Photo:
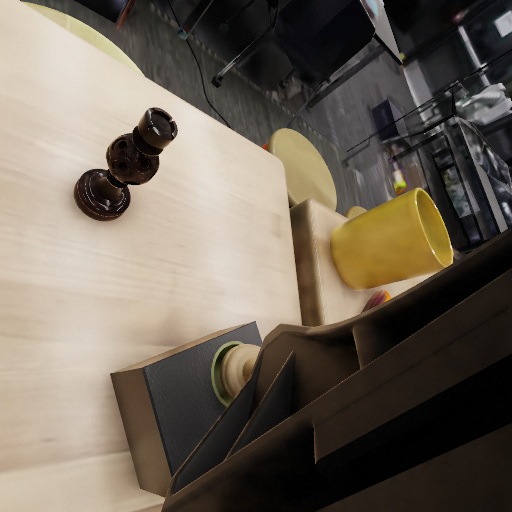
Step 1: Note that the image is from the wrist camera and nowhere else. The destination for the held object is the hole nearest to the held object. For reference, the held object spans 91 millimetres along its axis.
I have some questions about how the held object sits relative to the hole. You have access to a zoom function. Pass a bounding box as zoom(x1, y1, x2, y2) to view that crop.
zoom(180, 300, 320, 440)
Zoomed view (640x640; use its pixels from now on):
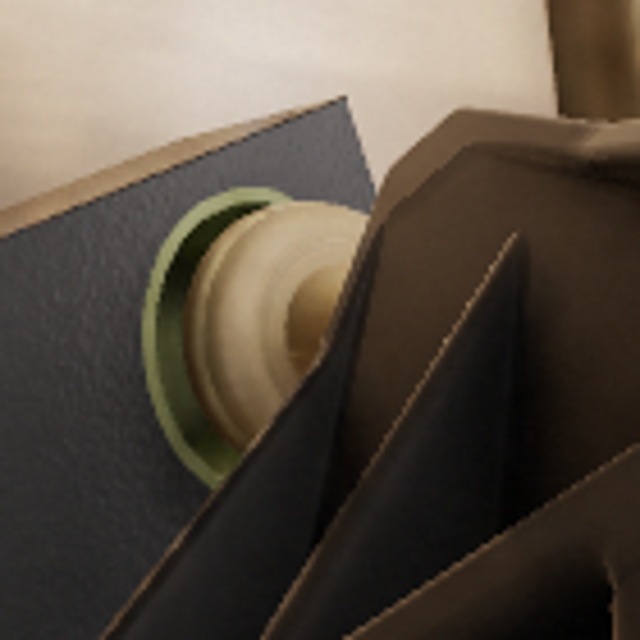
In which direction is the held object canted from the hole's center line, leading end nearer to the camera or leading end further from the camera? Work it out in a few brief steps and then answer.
If it were straight, the held object would be seen about 42° from end-on
It's seen about 26° from end-on
Its tail end leans 42 - 26 = 16° nearer to the camera, so its leading end points further from the camera
Answer: Further
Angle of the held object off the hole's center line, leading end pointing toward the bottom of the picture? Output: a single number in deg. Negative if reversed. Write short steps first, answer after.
Leading end at (294, 334)
10 mm back along its center line: (332, 332)
If it were straight, that would be at (351, 328)
The difference has a component of 2.2 px toward the bottom of the picture
At about 9.2 px/mm, that's 2.2 / 9.2 = 0.2 mm
Its tail end leans asin(0.2 / 10) = 1° that way, so its leading end points toward the top of the picture
Answer: -1
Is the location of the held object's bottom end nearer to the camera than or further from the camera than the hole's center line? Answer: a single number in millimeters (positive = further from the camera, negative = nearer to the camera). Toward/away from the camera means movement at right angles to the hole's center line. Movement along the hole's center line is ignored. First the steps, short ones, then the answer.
Leading end at (294, 334), hole at (261, 339)
Gap along the axis ≈ 4.4 mm
Pushed straight in, it lands at (271, 337)
Its miss has a component of 10.0 px further from the camera
Scale that way ≈ 6.26 px/mm
Offset = 10.0 / 6.26 = 1.6 mm
Answer: +1.6
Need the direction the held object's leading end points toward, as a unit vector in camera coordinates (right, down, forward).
[-0.46, 0.32, 0.83]
